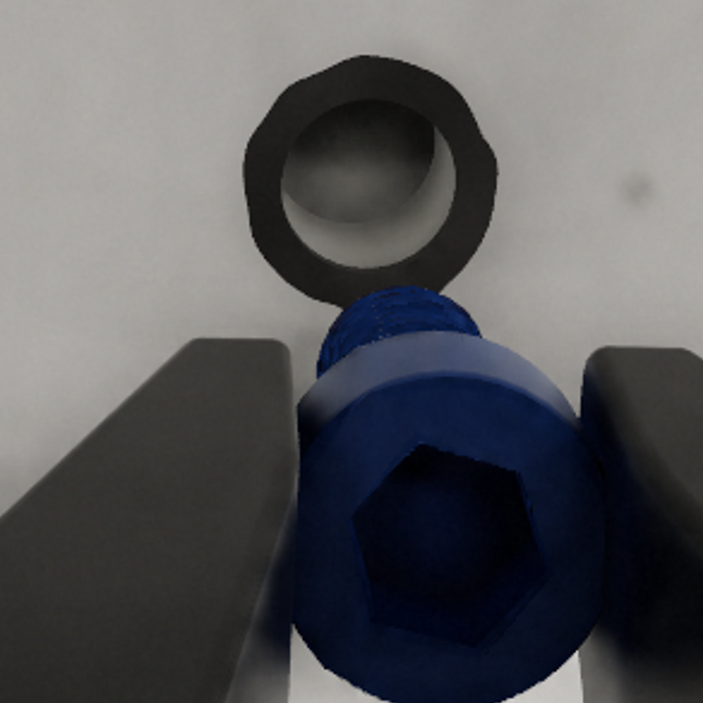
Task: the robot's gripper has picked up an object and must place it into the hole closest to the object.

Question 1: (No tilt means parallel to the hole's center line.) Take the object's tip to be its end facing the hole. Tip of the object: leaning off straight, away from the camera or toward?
Away
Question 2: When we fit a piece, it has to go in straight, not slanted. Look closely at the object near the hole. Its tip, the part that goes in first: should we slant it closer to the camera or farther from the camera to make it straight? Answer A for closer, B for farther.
A
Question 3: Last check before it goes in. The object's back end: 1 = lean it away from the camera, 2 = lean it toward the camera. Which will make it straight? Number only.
1
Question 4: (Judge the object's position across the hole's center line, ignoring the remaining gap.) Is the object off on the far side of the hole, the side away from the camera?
Yes
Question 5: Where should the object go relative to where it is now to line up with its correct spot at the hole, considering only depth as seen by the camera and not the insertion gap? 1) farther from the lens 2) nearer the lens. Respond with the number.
2
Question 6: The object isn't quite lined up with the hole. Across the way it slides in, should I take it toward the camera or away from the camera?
toward
